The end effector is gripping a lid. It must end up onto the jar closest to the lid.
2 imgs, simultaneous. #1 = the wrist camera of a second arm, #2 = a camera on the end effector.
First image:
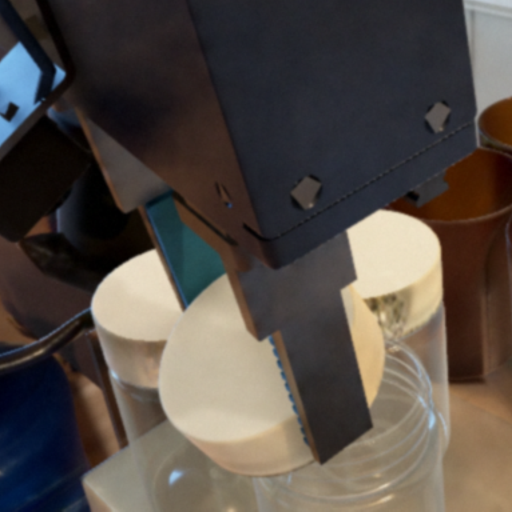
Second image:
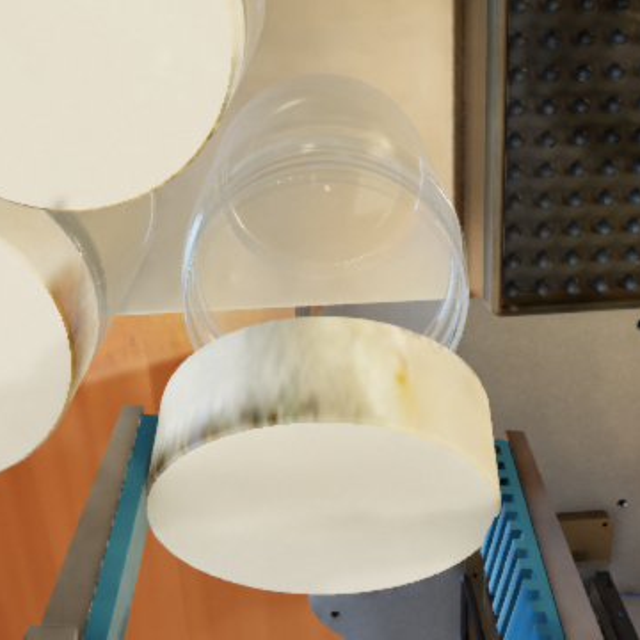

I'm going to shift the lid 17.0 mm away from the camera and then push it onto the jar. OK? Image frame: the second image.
Not yet. That move goes the wrong way. Swing the lid's back end 3° right and 24° toward the camera, pivoting on its leading end. Shift the lid 17.0 mm toward the camera. Then push it straight on.
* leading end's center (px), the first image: (287, 377)
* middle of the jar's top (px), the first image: (336, 383)
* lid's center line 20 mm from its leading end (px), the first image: (254, 340)
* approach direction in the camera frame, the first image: [0.07, 0.86, 0.50]
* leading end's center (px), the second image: (326, 421)
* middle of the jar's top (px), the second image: (327, 309)
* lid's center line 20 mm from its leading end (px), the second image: (324, 518)
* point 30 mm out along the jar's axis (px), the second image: (329, 385)
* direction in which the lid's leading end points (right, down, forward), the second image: [-0.03, -0.73, 0.68]
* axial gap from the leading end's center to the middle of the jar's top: 13.8 mm
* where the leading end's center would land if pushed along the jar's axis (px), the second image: (326, 385)
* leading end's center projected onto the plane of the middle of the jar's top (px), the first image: (293, 412)
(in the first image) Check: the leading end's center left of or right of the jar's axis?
left
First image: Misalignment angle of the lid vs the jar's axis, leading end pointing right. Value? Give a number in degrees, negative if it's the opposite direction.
21
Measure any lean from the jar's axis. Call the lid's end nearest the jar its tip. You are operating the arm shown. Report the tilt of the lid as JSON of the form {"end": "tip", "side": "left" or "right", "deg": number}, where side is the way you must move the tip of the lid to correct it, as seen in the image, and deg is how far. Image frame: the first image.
{"end": "tip", "side": "left", "deg": 21}
